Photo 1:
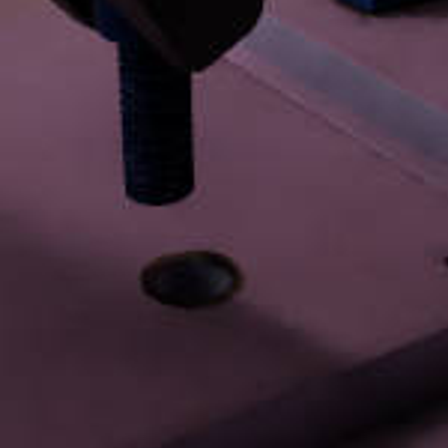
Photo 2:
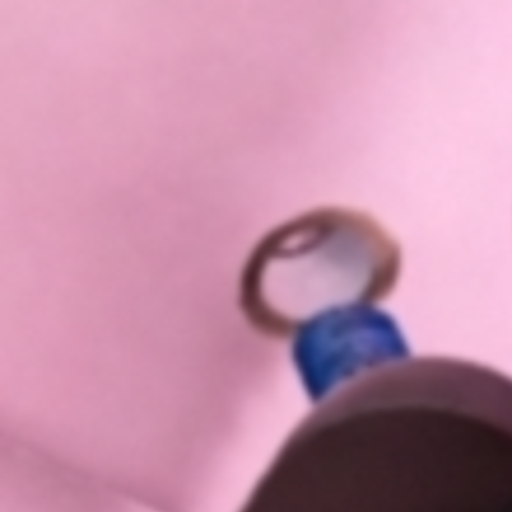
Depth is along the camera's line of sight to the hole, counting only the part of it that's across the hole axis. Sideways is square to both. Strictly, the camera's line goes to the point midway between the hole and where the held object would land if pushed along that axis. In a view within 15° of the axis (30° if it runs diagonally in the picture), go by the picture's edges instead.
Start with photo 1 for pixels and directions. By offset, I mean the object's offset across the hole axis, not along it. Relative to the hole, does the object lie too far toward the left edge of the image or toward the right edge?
It lies too far toward the left edge.

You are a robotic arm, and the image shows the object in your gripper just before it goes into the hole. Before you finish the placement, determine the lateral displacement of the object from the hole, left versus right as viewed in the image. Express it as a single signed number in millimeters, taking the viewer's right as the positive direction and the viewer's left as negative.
-3.7 mm
